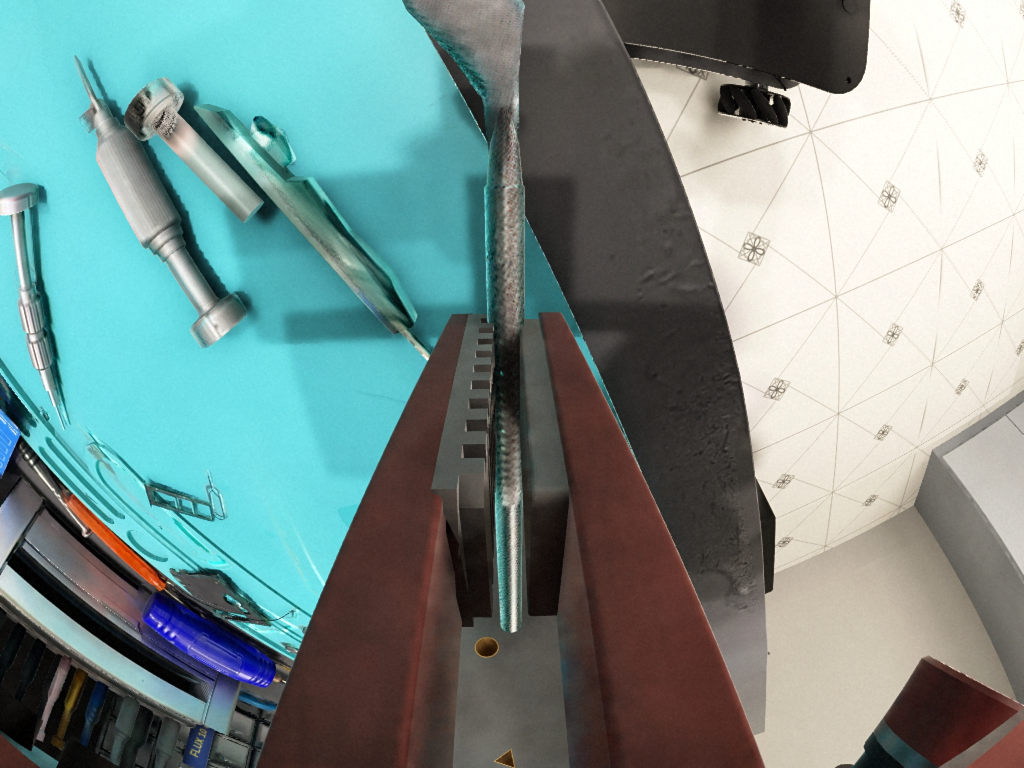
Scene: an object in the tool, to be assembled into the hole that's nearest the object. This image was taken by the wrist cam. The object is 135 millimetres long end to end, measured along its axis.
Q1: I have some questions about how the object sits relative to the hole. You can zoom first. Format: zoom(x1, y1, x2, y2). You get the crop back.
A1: zoom(450, 560, 600, 710)
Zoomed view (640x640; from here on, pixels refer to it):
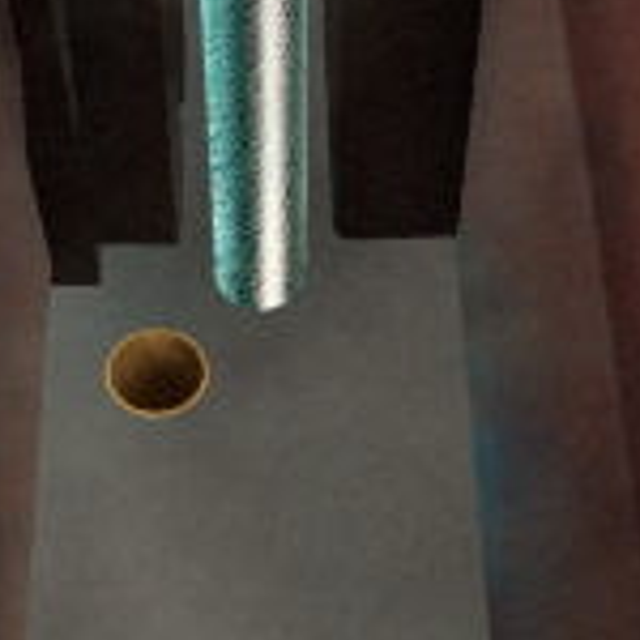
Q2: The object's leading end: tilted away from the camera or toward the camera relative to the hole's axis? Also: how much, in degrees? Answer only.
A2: toward, 7°
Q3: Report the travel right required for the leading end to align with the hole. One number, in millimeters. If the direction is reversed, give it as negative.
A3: -7.1
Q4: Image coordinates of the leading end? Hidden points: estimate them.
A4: (260,279)
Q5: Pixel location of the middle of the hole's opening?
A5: (156,372)
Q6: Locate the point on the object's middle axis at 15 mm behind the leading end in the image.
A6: (258,138)
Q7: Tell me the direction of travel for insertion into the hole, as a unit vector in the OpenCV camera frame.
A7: [0.02, 0.82, 0.57]
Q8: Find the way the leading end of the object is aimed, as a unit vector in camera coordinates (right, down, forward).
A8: [0.01, 0.88, 0.47]
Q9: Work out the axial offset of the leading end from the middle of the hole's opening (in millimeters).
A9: 15.3 mm
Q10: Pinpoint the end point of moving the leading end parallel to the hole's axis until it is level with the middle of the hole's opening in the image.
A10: (265,370)
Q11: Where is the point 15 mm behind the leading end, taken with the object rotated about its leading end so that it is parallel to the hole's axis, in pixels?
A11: (254,166)
